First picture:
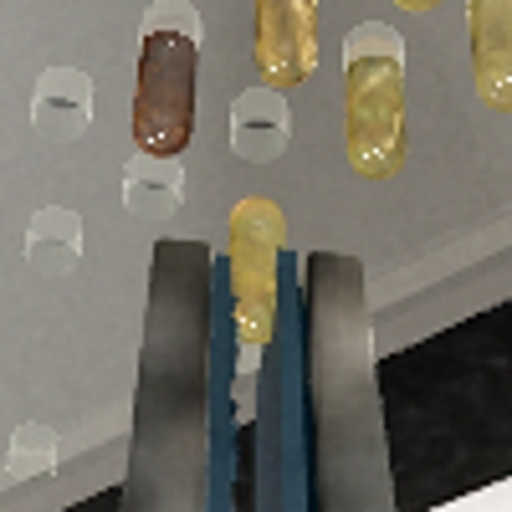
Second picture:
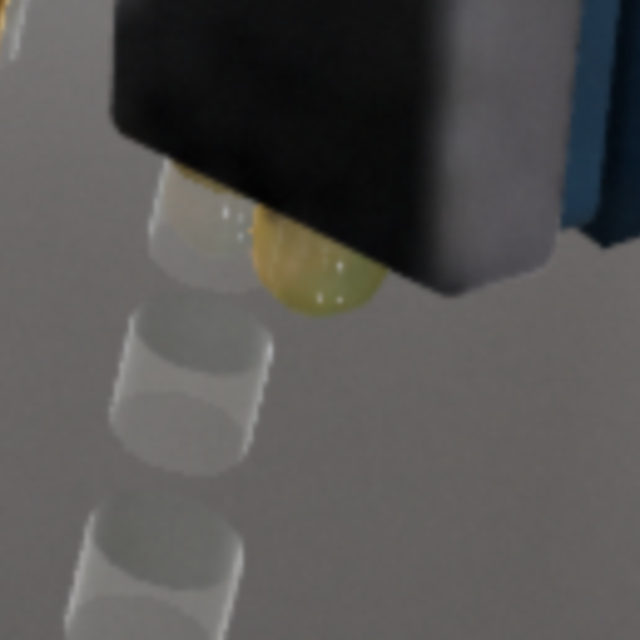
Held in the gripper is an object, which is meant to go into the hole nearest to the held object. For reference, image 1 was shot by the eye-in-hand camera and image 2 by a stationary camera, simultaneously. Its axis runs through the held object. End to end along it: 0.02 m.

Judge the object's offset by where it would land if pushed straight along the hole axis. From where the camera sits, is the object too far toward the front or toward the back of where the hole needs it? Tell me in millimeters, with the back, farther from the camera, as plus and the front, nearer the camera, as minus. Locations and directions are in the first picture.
+5.1 mm
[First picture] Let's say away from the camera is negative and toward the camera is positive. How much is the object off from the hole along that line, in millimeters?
-5.1 mm
